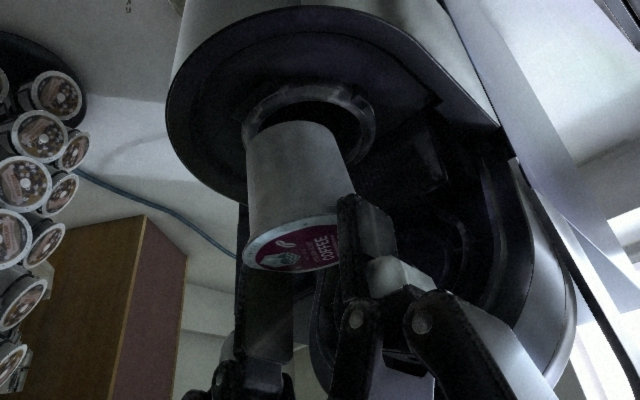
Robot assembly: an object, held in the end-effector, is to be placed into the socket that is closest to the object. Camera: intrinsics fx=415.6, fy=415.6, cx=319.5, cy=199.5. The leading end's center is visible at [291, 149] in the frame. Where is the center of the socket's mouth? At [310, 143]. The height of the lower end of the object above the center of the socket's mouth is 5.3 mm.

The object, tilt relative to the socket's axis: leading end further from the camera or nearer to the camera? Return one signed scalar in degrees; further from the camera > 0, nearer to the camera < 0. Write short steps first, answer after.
Leading end at [291, 149]
30 mm back along its center line: [304, 212]
If it were straight, that would be at [294, 209]
The difference has a component of 5.1 px further from the camera
At about 1.49 px/mm, that's 5.1 / 1.49 = 3.4 mm
Its back end leans asin(3.4 / 30) = 7° that way, so its leading end points nearer to the camera
So: -7
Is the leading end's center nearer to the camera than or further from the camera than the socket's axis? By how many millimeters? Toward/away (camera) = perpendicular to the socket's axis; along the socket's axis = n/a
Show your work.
Leading end at [291, 149], socket at [310, 143]
Gap along the axis ≈ 5.3 mm
Pushed straight in, it lands at [290, 140]
Its miss has a component of 4.3 px nearer to the camera
Scale that way ≈ 1.64 px/mm
Offset = 4.3 / 1.64 = 2.6 mm
So: Nearer, 2.6 mm
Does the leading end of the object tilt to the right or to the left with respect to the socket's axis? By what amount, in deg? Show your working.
Leading end at [291, 149]
30 mm back along its center line: [304, 212]
If it were straight, that would be at [294, 209]
The difference has a component of 9.8 px to the right
At about 2.66 px/mm, that's 9.8 / 2.66 = 3.7 mm
Its back end leans asin(3.7 / 30) = 7° that way, so its leading end points to the left
So: Left, 7°
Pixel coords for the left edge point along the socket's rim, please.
[255, 146]
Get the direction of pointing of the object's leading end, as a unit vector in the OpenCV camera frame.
[-0.20, -0.86, 0.47]
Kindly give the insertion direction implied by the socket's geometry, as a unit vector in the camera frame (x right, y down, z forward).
[-0.08, -0.81, 0.58]
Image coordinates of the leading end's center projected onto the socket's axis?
[311, 152]
